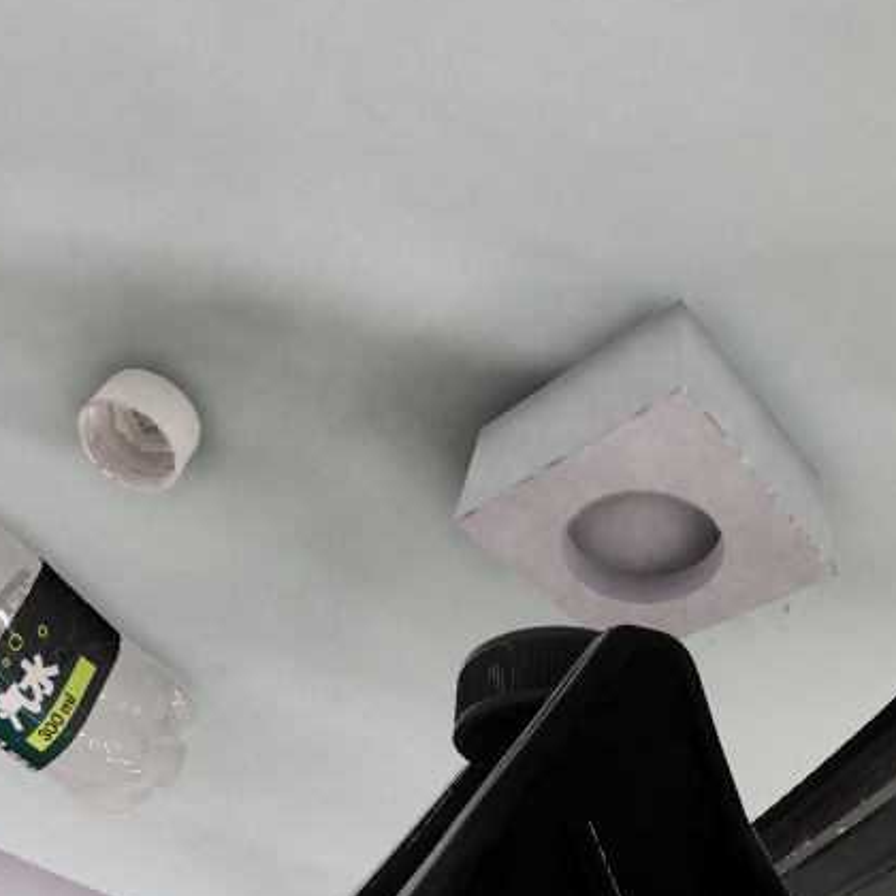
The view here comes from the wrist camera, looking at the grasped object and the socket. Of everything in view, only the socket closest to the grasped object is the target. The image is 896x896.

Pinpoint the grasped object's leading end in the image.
(554, 670)
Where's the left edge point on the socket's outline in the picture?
(560, 543)
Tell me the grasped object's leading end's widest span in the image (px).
187 px
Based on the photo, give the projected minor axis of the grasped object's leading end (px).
89 px
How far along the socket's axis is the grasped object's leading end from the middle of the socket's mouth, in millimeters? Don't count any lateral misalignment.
37 mm
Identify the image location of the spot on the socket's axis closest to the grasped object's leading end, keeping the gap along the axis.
(630, 715)
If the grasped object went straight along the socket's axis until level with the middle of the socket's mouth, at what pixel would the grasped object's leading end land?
(578, 503)
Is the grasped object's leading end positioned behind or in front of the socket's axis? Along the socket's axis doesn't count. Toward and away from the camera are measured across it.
In front
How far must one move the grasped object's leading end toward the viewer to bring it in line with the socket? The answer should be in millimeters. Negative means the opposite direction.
-11
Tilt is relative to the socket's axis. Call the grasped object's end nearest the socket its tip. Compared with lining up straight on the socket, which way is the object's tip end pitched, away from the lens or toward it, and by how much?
Toward the lens, 6°
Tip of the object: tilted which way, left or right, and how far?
8° to the left
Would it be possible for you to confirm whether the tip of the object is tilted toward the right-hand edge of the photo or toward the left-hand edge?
It is tilted toward the left-hand edge.
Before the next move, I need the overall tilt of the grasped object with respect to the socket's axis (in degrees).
10°
